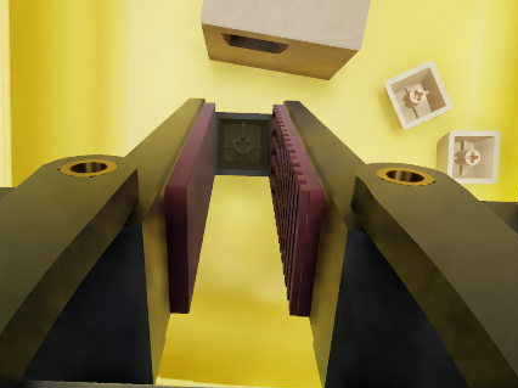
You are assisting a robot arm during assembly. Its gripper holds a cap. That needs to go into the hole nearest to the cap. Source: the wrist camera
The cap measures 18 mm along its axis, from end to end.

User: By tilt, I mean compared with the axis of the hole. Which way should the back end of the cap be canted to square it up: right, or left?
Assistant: It should be canted left.
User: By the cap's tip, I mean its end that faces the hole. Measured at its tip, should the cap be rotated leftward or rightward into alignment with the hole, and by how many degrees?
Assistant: Rightward, 8°
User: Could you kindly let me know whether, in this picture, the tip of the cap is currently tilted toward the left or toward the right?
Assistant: The tip is tilted toward the left.
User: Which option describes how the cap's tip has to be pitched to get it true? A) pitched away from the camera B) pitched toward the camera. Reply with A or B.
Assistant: B
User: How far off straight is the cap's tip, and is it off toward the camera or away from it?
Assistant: 5°, away from the camera
